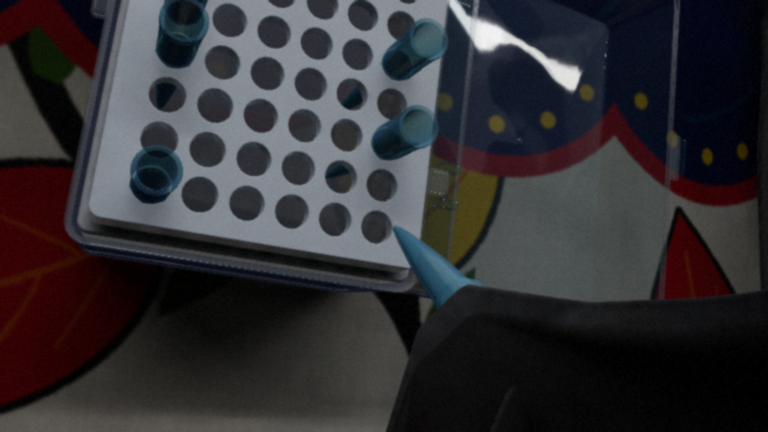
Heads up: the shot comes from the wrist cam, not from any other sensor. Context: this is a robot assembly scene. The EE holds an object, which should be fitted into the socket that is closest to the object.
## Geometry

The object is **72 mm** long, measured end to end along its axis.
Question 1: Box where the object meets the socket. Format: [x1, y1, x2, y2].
[320, 140, 470, 290]
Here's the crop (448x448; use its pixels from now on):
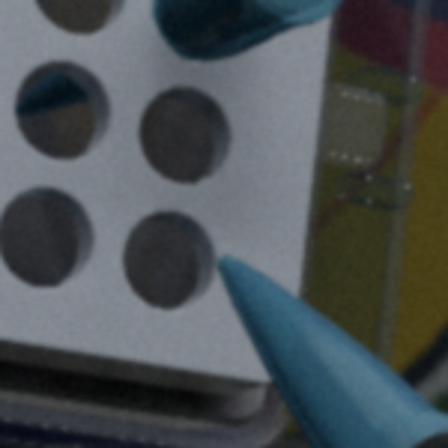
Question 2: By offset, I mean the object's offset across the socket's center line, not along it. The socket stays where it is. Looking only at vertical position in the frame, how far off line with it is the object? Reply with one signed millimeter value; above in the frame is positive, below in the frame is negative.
-1.5 mm
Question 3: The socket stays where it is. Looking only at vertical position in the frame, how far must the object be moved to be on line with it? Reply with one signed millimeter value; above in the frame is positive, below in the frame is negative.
+1.5 mm
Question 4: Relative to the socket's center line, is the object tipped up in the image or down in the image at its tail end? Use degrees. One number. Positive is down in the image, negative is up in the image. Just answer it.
15.9
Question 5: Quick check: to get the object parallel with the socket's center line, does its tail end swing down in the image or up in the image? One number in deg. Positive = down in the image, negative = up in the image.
-15.9
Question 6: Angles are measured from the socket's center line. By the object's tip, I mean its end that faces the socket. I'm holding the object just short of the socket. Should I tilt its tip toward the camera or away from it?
Toward the camera.
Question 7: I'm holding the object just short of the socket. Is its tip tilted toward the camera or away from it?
Away from the camera.
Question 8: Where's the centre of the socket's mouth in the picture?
(169, 261)
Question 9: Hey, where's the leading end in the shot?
(226, 263)
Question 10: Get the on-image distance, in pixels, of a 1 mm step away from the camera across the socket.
11.5
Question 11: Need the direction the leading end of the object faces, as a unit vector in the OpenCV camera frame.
[-0.18, -0.21, 0.96]
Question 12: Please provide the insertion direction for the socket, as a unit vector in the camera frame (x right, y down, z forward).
[-0.36, 0.13, 0.93]
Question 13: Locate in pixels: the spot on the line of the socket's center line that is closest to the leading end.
(227, 242)
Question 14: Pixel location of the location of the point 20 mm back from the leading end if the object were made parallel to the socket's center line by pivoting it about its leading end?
(337, 230)
